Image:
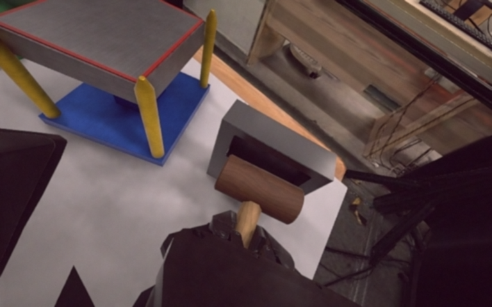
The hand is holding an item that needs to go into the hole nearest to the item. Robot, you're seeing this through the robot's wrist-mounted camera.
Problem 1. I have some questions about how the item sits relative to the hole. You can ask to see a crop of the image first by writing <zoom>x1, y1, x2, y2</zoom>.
<zoom>180, 60, 360, 240</zoom>
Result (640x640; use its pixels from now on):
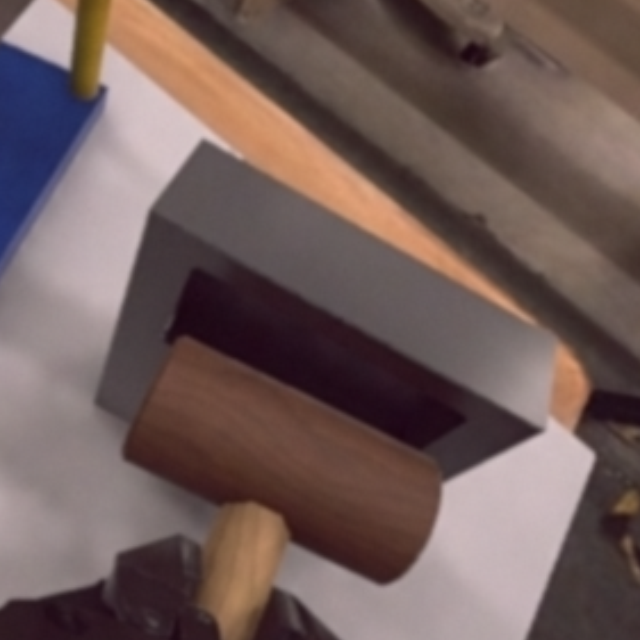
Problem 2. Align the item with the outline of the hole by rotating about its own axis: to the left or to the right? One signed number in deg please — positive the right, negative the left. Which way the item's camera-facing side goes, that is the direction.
2
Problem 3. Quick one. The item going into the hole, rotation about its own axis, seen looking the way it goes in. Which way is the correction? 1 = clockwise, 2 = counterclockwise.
1
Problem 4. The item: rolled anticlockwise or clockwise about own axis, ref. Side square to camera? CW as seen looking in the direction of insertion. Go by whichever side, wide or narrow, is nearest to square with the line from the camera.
clockwise
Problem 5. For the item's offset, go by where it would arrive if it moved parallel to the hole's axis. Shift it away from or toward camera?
Toward
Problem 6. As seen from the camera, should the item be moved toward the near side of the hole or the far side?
near
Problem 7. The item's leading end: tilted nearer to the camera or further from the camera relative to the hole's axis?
nearer
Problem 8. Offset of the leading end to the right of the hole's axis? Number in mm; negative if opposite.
2.6
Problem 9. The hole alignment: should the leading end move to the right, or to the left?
left
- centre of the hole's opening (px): (302, 376)
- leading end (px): (302, 400)
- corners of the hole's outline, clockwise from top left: (193, 264), (471, 419), (391, 468), (160, 340)
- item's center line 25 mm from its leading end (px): (269, 483)
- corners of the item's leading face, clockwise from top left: (183, 329), (437, 455), (412, 466), (176, 349)
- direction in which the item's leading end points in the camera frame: [0.39, -0.81, 0.44]
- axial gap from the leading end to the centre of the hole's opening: 4.7 mm
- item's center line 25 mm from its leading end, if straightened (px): (271, 478)
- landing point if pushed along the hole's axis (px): (308, 387)
